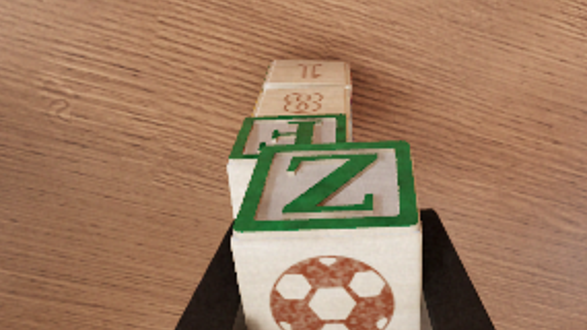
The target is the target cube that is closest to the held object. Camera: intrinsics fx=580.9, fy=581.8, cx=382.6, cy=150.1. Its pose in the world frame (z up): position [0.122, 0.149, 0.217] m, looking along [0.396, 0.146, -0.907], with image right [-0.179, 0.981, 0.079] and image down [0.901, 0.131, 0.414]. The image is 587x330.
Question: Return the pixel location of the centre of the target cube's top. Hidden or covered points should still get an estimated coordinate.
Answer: (292, 211)
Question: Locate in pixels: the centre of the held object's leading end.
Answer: (340, 205)
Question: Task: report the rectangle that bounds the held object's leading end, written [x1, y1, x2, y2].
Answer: [260, 139, 412, 264]
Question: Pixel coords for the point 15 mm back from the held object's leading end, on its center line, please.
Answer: (336, 249)
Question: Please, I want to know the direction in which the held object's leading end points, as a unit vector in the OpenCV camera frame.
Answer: [-0.02, -0.47, 0.88]
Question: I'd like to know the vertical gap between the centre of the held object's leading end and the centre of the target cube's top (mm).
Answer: 22.0
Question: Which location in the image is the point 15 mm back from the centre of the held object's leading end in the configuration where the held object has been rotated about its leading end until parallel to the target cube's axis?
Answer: (341, 245)
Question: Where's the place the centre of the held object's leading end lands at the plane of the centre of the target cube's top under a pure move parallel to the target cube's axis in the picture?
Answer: (339, 159)
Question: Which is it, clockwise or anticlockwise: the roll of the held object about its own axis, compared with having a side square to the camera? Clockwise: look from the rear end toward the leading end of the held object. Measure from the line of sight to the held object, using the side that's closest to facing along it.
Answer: Anticlockwise
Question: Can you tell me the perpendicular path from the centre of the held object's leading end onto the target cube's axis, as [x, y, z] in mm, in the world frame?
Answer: [16.0, -9.6, 0.0]
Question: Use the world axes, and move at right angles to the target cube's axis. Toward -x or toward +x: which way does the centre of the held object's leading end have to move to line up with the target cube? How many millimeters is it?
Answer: 16.0 mm +x
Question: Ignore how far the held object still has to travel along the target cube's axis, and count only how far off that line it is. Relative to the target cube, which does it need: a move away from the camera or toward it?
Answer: away
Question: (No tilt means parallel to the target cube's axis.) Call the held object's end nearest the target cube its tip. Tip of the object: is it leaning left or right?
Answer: Right.
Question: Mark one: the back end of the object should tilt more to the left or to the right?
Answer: right
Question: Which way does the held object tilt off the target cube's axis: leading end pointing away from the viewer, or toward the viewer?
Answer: Toward
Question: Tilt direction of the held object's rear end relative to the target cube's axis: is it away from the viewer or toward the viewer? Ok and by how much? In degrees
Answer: 4° away
